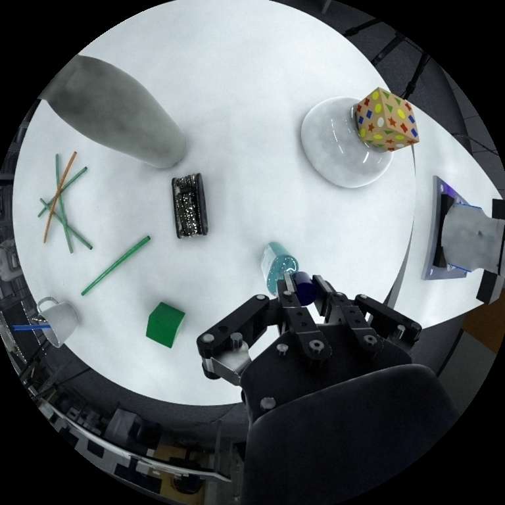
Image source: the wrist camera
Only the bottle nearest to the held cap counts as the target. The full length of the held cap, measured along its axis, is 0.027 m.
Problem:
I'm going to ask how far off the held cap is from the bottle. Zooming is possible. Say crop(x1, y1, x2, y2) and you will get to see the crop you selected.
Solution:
crop(230, 220, 330, 320)
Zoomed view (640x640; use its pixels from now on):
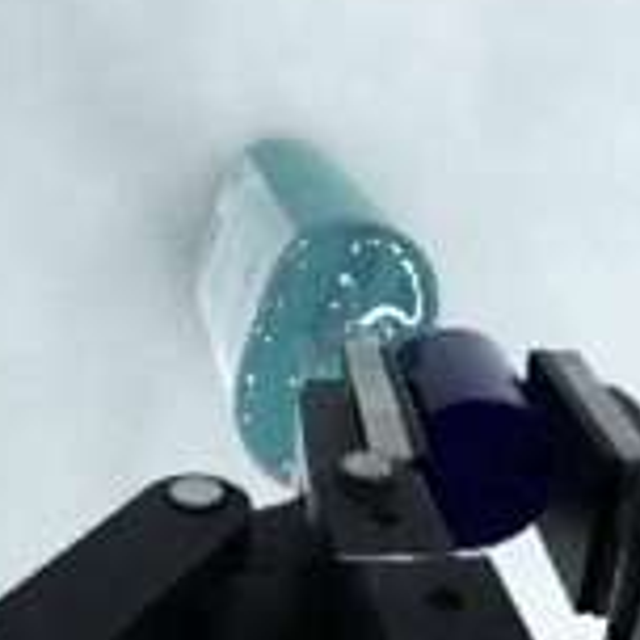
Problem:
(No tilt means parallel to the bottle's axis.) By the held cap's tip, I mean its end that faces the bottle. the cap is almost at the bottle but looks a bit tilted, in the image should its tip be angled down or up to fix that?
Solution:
its tip should be angled down.
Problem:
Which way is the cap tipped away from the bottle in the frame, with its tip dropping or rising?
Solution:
rising
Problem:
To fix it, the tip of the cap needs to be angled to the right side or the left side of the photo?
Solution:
It needs to be angled to the left side.
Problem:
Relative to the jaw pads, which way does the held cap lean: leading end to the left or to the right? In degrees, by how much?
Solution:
Right, 2 degrees
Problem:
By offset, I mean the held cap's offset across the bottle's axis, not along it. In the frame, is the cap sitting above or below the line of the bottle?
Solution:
Above
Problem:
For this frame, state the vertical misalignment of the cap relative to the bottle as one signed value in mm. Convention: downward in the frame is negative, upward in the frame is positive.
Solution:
+3 mm
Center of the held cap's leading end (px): (445, 394)
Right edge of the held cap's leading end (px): (516, 394)
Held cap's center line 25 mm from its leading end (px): (473, 473)
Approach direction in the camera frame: [-0.03, -0.22, 0.97]
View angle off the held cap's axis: 26 degrees
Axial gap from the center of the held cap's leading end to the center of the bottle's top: 20 mm
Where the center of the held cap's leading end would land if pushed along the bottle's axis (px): (413, 349)
